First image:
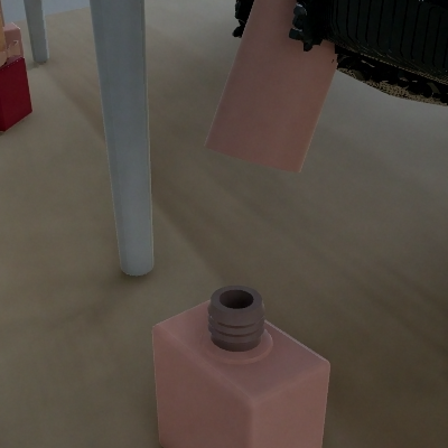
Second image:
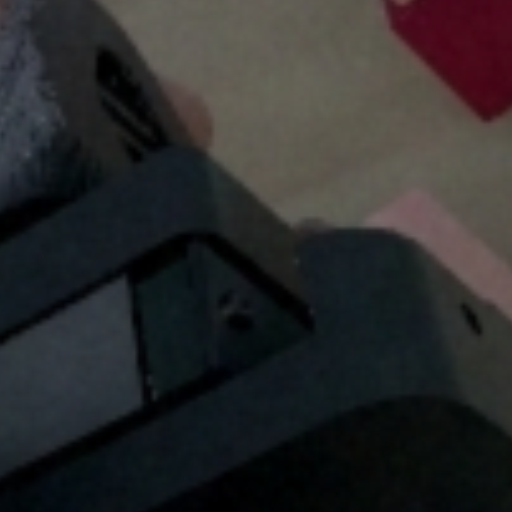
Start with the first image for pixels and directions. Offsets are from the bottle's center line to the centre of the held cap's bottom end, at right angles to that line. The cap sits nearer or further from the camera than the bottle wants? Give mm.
Further, 0.9 mm.
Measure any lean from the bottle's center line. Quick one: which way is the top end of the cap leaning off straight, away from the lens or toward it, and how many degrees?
Away from the lens, 20°
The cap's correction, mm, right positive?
-2.3 mm
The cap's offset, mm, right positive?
2.3 mm
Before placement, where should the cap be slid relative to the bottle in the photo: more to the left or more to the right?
It should be slid more to the left.
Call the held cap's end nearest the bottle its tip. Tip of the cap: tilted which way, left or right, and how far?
17° to the left
